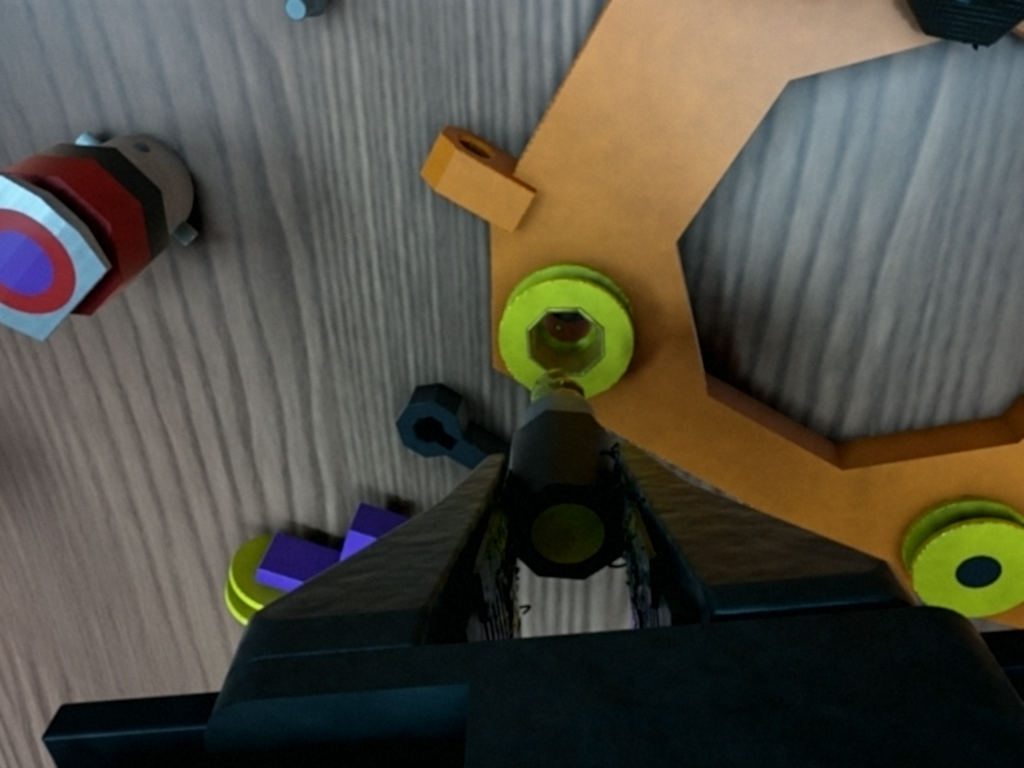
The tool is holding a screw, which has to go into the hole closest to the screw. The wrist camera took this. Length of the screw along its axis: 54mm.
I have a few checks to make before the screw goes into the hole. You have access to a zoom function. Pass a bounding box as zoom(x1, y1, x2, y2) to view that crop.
zoom(460, 230, 720, 490)
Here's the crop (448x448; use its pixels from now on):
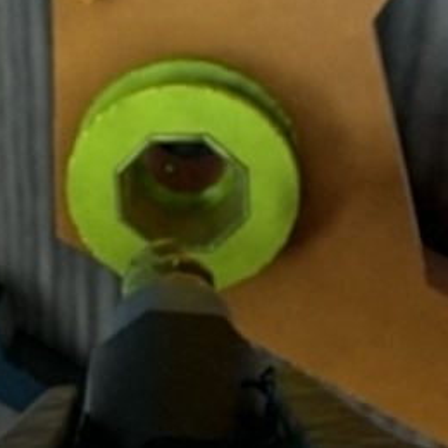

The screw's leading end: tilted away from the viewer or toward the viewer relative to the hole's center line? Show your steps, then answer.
Leading end at [168, 276]
30 mm back along its center line: [176, 398]
If it were straight, that would be at [147, 407]
The difference has a component of 12.4 px toward the viewer
At about 7.1 px/mm, that's 12.4 / 7.1 = 1.7 mm
Its tail end leans asin(1.7 / 30) = 3° that way, so its leading end points away from the viewer
Answer: Away

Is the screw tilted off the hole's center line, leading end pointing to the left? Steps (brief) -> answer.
Leading end at [168, 276]
30 mm back along its center line: [176, 398]
If it were straight, that would be at [147, 407]
The difference has a component of 27.6 px to the right
At about 8.7 px/mm, that's 27.6 / 8.7 = 3.2 mm
Its tail end leans asin(3.2 / 30) = 6° that way, so its leading end points to the left
Answer: Yes

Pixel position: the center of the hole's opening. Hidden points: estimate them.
[182, 195]

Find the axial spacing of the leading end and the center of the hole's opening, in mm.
23.3

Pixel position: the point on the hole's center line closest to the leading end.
[169, 276]

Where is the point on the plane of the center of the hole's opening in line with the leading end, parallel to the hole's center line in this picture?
[180, 195]
